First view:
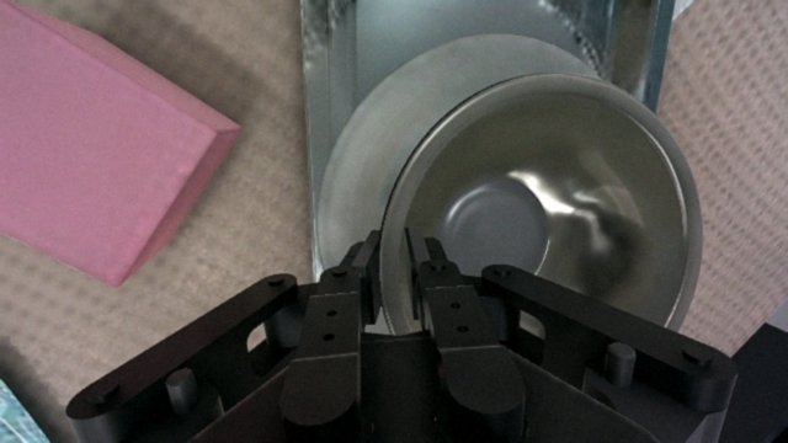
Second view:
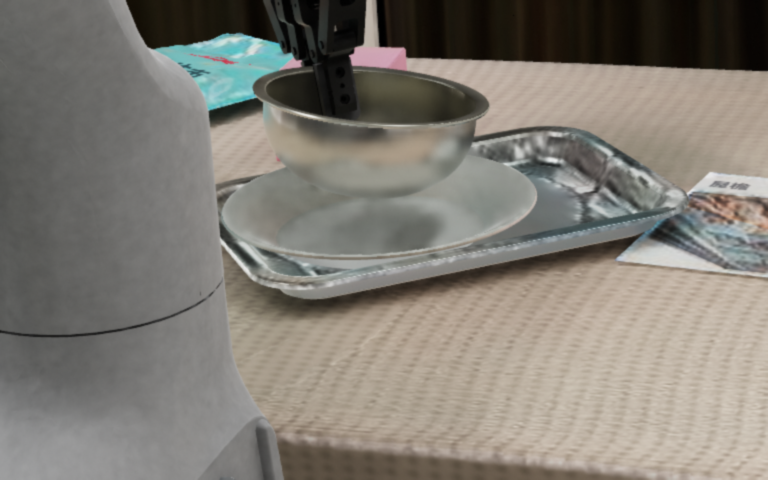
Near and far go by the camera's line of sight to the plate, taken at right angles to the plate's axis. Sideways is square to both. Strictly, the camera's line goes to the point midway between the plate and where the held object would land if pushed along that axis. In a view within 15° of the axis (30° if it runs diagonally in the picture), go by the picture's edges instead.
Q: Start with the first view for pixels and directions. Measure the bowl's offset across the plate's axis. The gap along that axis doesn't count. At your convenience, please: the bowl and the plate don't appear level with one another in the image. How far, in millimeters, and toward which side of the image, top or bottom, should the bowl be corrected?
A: Toward the top, 8 mm

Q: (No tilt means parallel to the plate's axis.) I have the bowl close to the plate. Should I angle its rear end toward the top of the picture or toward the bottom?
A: Bottom

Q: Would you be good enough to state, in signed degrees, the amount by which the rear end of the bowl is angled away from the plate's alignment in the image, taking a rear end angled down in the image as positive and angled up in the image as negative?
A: -7.7°

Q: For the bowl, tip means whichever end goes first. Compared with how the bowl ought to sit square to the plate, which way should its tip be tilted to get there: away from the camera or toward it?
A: Toward it

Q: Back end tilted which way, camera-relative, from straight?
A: Toward the camera.
